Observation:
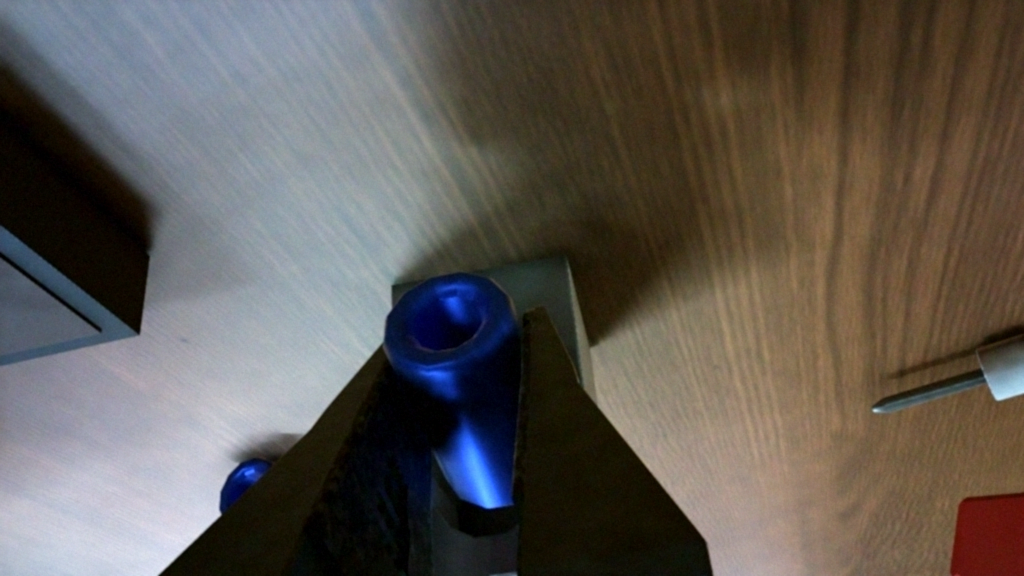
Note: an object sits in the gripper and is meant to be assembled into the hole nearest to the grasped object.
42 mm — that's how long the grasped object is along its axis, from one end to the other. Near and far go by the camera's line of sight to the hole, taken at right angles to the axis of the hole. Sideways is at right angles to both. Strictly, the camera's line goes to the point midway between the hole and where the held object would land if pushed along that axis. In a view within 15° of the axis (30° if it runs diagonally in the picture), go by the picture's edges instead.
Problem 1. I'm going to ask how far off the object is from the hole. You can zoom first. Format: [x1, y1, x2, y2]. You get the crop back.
[300, 196, 680, 576]
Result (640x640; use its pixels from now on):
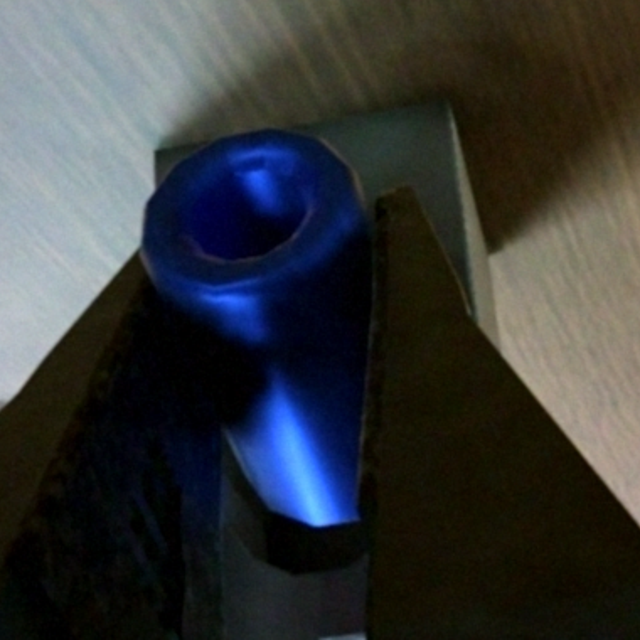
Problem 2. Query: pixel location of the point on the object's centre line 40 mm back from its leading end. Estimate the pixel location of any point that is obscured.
(249, 216)
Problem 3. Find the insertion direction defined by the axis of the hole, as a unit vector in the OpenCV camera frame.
[0.18, 0.50, 0.84]
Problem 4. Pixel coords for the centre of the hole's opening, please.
(313, 476)
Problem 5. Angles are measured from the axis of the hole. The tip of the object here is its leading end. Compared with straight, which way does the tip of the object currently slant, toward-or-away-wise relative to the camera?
Toward the camera
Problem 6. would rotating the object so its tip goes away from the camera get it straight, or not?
yes
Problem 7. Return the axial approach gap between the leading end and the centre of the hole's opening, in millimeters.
4 mm
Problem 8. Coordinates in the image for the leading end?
(341, 446)
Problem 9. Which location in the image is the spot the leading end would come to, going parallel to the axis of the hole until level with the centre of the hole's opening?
(347, 457)
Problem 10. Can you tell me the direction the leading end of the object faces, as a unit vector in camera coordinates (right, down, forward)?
[0.22, 0.69, 0.69]
